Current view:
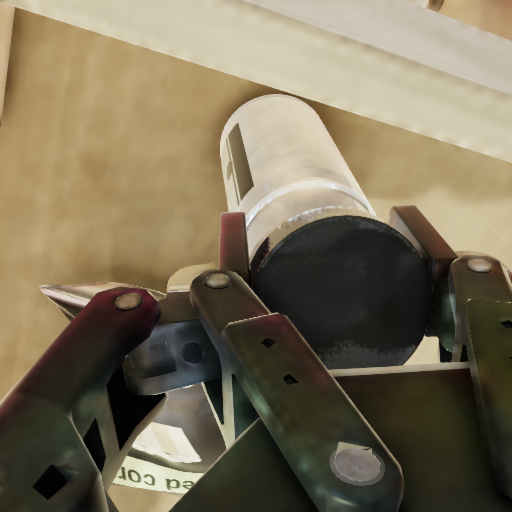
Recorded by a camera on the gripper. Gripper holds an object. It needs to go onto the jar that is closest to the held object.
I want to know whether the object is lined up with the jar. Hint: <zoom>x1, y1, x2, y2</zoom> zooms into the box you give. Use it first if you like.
<zoom>180, 150, 480, 450</zoom>
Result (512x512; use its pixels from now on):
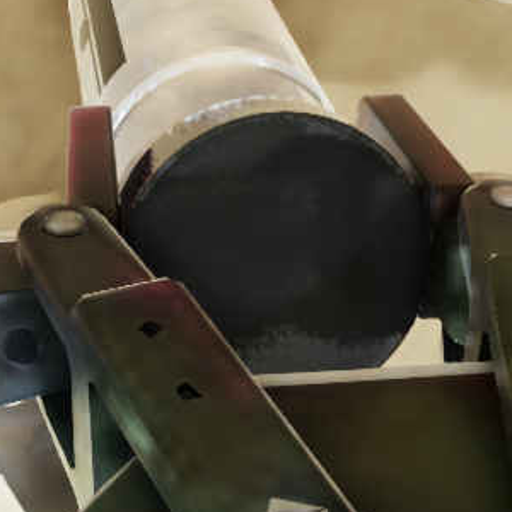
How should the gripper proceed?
Tilt the object's rear end 6° left and 18° away from the camera, pivoting on its leading end. Move the object 1.7 mm left. Then slide it straight on.
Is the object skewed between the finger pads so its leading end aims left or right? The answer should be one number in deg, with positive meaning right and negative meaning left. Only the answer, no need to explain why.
-2
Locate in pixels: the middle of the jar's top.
(234, 210)
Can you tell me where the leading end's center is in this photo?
(257, 242)
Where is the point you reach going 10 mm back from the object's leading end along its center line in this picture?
(273, 264)
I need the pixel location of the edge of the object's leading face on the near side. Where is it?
(206, 107)
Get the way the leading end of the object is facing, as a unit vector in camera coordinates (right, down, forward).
[-0.09, -0.26, 0.96]
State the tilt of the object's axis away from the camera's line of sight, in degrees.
22°
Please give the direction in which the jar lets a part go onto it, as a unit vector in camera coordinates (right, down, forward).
[-0.10, -0.55, 0.83]
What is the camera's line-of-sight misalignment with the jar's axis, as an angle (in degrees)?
37°
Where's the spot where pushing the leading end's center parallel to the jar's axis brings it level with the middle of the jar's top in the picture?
(244, 203)
